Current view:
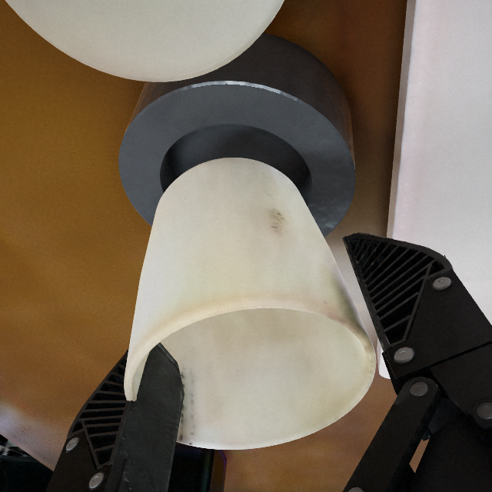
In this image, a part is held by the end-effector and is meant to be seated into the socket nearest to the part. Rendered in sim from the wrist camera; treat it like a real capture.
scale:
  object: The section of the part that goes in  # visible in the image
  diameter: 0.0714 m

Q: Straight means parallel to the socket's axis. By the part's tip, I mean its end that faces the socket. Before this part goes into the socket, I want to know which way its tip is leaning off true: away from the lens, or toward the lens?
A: Away from the lens
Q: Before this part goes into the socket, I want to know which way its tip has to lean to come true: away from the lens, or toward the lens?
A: Toward the lens
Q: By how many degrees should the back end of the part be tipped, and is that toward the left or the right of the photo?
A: 10°, toward the left.
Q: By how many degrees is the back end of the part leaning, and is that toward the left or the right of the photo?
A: 10°, toward the right.
